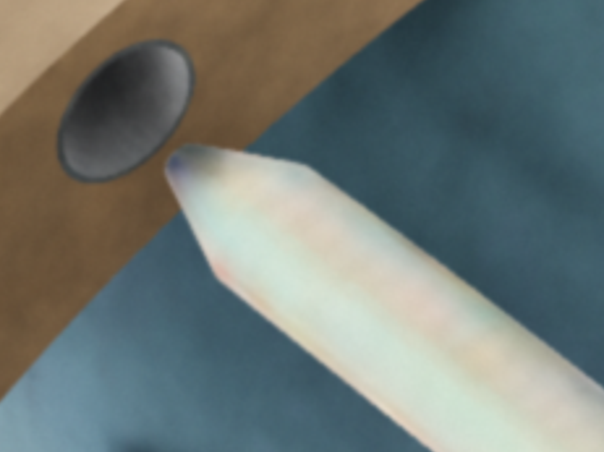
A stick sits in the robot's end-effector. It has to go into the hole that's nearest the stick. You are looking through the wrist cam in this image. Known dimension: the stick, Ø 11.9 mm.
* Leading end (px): x=179, y=159
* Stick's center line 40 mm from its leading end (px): x=528, y=428
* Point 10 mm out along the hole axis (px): x=192, y=170
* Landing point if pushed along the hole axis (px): x=139, y=124
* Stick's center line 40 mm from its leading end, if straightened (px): x=502, y=451

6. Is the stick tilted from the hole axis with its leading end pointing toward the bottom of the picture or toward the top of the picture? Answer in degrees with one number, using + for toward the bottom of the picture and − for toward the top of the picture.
3.8

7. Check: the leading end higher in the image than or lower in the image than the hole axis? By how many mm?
Lower, 0.1 mm

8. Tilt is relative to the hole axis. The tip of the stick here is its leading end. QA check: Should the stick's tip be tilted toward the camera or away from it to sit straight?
The tip should be tilted 2.7° away from the camera.

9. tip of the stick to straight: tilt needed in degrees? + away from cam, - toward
+2.7°

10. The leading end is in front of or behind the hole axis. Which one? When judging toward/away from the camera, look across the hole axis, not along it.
Behind

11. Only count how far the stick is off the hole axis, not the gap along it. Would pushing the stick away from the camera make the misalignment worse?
Yes
